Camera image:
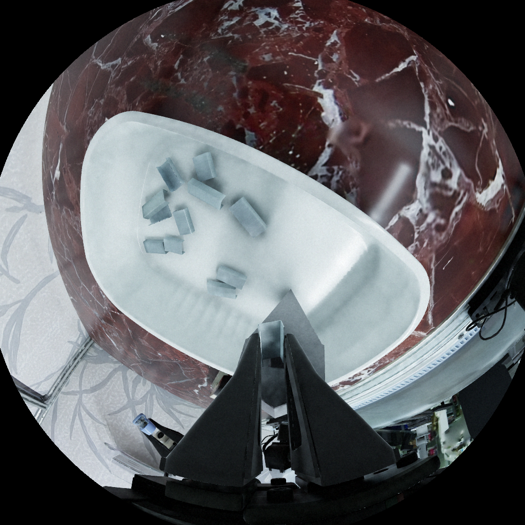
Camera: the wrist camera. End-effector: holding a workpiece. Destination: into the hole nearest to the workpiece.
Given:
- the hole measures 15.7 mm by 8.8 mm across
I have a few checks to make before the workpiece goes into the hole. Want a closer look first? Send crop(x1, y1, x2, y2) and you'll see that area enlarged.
crop(220, 310, 320, 410)
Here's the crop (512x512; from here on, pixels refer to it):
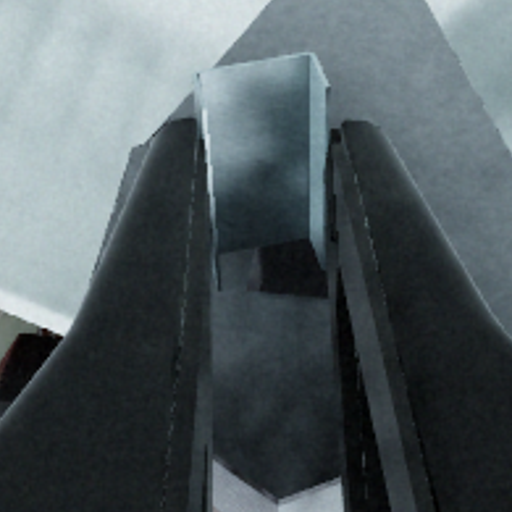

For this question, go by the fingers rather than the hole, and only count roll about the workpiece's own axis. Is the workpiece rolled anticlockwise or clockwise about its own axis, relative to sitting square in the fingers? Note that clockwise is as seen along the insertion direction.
anticlockwise

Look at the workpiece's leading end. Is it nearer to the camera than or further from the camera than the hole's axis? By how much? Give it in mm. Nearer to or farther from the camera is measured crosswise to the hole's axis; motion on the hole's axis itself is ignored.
nearer, 0.4 mm

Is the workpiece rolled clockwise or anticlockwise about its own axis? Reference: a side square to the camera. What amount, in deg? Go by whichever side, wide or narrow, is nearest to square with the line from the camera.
anticlockwise, 11.8°

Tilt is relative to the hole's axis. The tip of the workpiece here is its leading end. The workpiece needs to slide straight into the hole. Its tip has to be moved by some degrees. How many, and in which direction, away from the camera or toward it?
9.7 degrees, away from the camera.

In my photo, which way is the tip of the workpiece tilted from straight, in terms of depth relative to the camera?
Toward the camera

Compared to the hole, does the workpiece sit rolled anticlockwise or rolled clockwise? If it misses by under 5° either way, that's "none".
anticlockwise

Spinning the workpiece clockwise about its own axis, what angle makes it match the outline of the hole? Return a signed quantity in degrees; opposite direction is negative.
22.3
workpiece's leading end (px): (266, 262)
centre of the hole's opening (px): (316, 266)
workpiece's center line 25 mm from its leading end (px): (260, 111)
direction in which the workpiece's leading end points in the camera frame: [0.05, 0.93, 0.36]
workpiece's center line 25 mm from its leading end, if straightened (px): (259, 141)
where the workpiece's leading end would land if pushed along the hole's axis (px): (266, 270)
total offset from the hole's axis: 6.0 mm
